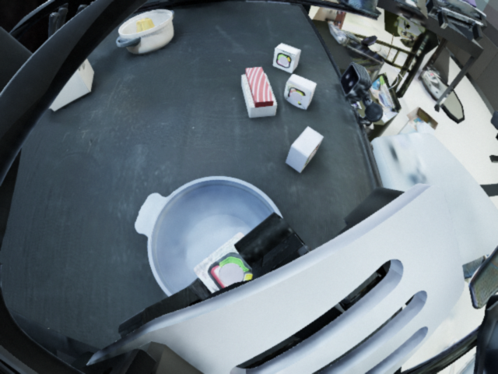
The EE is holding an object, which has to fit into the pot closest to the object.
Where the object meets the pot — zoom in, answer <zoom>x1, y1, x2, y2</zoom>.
<zoom>40, 94, 320, 374</zoom>
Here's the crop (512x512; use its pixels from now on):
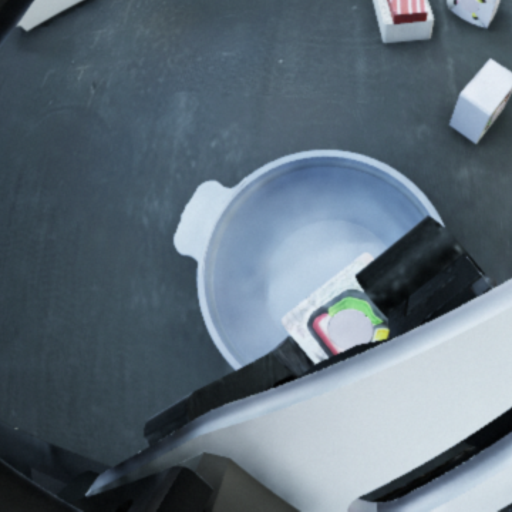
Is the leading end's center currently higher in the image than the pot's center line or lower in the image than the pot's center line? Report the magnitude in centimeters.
Lower, 1.9 cm
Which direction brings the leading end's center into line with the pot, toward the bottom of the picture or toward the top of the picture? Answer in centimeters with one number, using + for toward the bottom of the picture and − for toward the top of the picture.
-1.9
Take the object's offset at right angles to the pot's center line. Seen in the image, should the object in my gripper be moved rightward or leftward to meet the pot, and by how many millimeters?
Leftward, 17 mm
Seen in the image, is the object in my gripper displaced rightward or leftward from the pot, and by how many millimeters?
Rightward, 17 mm
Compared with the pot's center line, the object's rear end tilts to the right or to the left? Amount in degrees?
Left, 5.6°
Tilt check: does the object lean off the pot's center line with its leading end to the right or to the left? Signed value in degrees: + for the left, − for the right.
-5.6
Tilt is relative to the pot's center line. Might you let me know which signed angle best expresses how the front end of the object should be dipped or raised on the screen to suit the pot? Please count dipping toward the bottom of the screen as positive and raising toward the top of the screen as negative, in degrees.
+19.1°
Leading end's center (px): (359, 314)
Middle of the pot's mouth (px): (322, 271)
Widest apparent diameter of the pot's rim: 244 px
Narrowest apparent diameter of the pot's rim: 241 px
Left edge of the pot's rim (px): (203, 265)
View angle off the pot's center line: 11.7°
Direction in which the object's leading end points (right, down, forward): [0.07, 0.08, 0.99]
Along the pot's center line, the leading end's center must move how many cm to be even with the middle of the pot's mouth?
Hard to tell from nearly end-on: about 0.4 to 2.4 cm. A look from the side would settle it.
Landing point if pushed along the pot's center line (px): (359, 315)
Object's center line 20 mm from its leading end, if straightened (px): (357, 310)
